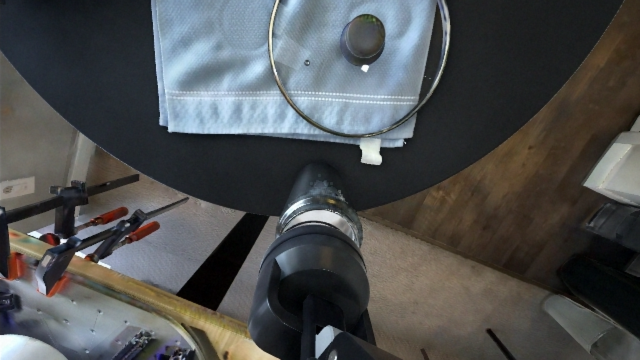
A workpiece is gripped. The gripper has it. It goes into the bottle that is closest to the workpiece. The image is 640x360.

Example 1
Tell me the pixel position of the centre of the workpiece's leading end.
(312, 257)
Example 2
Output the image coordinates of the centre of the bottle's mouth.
(319, 246)
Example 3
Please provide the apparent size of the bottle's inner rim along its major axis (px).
78 px
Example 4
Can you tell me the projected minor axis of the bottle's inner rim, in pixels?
69 px
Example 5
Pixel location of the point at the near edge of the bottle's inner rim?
(320, 210)
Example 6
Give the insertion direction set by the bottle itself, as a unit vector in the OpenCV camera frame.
[0.00, -0.23, 0.97]
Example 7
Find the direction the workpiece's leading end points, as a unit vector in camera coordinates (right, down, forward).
[-0.04, -0.23, 0.97]
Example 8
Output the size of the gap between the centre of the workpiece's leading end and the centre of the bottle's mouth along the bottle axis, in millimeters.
12 mm
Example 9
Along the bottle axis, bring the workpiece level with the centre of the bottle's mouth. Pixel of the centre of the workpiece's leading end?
(313, 249)
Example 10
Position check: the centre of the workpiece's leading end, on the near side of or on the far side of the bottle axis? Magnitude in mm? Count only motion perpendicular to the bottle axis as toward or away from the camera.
far side, 3 mm
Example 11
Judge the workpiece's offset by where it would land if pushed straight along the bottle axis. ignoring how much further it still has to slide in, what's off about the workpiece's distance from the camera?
it's too far
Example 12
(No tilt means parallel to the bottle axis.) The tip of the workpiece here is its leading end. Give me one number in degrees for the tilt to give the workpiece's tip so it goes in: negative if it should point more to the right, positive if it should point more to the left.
-2.0°
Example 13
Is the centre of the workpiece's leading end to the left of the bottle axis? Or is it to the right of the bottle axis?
left
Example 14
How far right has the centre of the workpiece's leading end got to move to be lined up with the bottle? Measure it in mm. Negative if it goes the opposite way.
5
